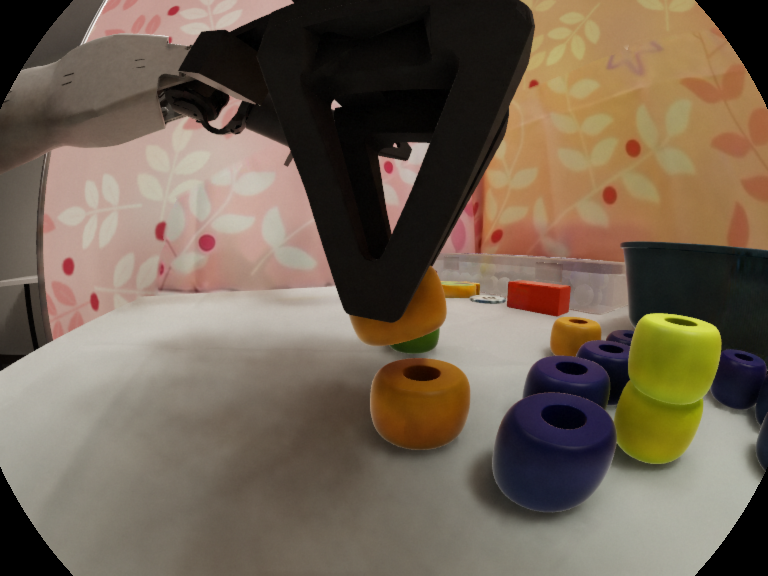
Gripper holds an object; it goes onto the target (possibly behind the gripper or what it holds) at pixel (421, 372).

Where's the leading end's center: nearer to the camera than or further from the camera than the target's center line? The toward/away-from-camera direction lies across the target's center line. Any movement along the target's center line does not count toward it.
Further
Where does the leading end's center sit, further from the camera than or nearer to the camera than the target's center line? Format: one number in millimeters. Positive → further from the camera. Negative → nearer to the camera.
8.7
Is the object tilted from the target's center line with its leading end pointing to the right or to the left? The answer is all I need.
Right
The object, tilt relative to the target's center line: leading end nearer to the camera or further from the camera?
Nearer
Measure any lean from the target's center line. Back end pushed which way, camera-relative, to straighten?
Toward the camera.
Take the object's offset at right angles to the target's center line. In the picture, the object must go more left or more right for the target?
More right
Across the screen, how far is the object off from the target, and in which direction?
5.3 mm to the left
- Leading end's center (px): (404, 333)
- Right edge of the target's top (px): (466, 372)
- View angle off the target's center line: 66.2 degrees
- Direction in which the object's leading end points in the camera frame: [0.26, 0.97, 0.02]
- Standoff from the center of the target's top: 8.6 mm
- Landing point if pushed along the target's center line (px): (403, 360)
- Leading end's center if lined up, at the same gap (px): (422, 343)
